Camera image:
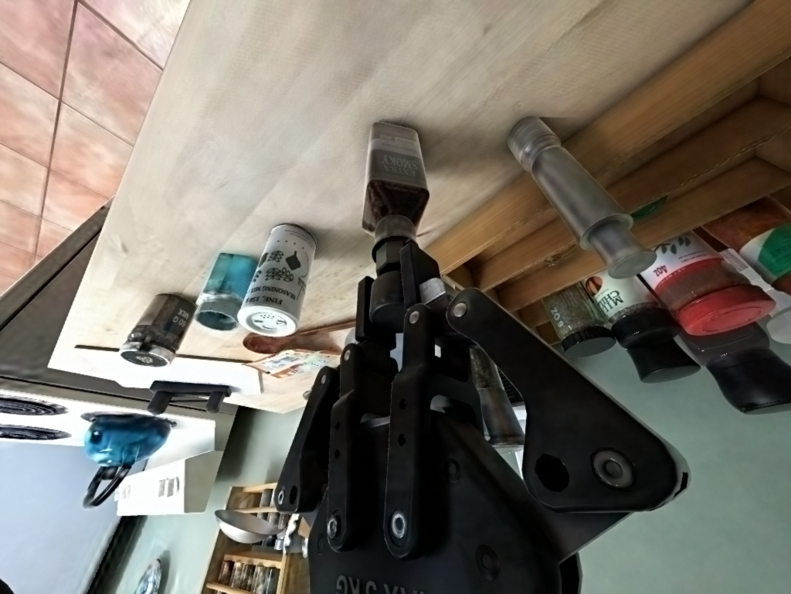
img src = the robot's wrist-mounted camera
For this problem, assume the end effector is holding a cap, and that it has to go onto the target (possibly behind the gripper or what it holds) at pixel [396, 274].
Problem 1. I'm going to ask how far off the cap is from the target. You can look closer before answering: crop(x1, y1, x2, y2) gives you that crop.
crop(350, 250, 460, 360)
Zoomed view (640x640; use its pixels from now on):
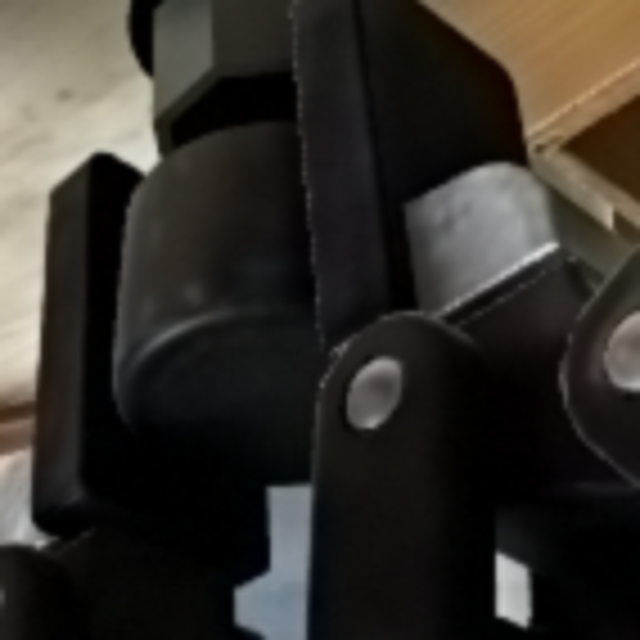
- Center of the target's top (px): (274, 144)
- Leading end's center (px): (280, 228)
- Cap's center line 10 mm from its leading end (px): (283, 320)
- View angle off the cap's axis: 50°
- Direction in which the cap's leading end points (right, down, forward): [-0.02, -0.78, 0.62]
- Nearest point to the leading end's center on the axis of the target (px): (277, 209)
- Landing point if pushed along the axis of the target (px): (276, 163)
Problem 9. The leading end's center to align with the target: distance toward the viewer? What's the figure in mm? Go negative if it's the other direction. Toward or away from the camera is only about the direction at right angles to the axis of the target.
2.5
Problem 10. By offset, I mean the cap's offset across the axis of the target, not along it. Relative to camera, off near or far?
Far
